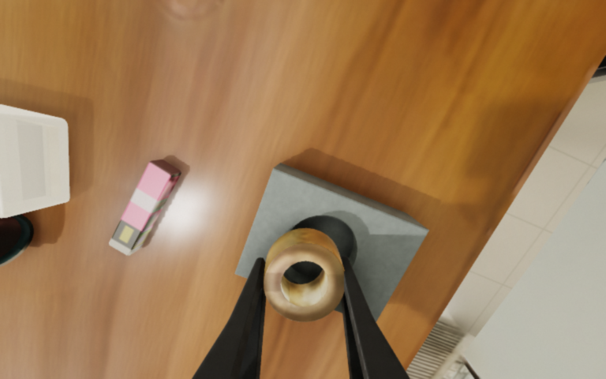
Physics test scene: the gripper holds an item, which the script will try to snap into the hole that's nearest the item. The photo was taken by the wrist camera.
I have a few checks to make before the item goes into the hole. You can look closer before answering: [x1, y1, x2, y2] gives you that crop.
[210, 180, 390, 360]
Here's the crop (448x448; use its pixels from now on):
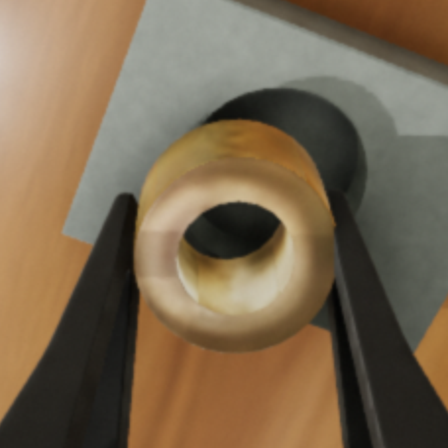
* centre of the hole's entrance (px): (271, 181)
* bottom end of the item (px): (229, 210)
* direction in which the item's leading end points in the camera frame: [0.02, -0.23, 0.97]
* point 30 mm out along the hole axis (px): (277, 262)
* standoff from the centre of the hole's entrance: 7 mm
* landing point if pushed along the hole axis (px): (230, 193)
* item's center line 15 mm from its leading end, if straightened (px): (226, 251)
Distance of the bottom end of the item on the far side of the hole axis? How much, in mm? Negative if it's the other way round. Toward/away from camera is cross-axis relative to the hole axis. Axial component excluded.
3
